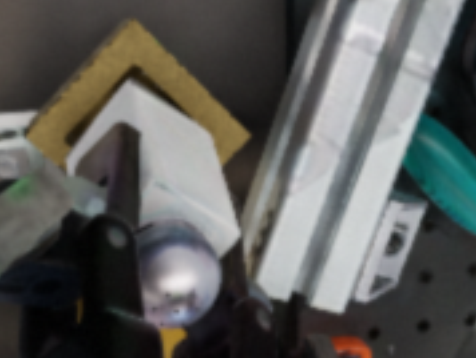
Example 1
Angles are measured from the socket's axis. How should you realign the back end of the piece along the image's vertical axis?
Tilt it up

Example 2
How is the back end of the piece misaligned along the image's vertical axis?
Tilted down

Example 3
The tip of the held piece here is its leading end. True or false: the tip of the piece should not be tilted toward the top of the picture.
True

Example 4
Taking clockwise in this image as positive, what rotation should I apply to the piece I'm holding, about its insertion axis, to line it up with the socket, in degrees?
+6°

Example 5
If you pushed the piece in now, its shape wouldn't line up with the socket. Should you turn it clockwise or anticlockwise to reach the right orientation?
Turn it clockwise.

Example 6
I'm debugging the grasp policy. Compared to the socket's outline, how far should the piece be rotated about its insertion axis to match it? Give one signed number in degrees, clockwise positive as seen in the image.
6°
